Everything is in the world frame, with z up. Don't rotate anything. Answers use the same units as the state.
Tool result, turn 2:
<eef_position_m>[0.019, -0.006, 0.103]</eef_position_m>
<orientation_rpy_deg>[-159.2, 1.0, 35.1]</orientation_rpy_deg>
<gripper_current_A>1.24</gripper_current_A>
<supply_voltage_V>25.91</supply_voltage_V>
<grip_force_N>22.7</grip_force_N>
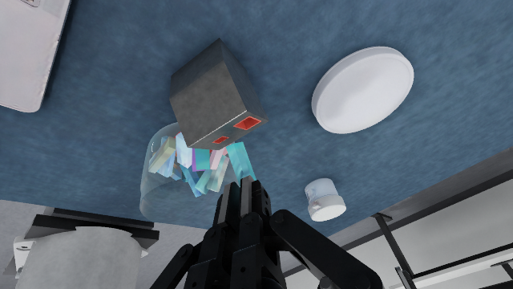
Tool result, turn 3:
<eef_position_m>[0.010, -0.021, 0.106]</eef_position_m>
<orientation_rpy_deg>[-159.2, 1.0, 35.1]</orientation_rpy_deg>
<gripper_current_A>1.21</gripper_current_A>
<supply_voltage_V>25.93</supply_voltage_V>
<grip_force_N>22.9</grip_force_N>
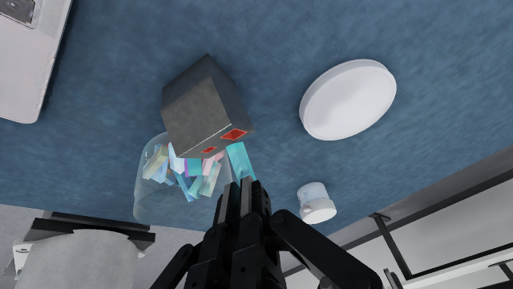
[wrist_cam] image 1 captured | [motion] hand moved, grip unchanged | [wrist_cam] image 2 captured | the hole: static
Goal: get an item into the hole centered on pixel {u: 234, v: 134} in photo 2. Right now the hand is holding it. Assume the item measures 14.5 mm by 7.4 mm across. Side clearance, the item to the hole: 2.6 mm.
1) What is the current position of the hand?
[0.010, -0.021, 0.106]
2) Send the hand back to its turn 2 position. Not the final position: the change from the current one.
[0.009, 0.015, -0.003]
